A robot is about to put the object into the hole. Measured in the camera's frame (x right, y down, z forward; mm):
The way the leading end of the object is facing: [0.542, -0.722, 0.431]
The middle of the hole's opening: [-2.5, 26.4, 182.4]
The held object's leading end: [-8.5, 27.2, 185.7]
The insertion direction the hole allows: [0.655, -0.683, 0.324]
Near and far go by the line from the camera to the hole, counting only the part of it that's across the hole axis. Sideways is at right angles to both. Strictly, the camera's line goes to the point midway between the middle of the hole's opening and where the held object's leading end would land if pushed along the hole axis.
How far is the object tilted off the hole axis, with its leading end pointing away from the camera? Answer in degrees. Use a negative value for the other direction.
6.3

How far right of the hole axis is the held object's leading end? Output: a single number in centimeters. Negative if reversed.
-0.42

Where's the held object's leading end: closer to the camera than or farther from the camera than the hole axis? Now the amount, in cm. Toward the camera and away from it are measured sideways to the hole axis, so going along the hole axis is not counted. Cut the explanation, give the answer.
farther, 0.44 cm

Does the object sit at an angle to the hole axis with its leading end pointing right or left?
left
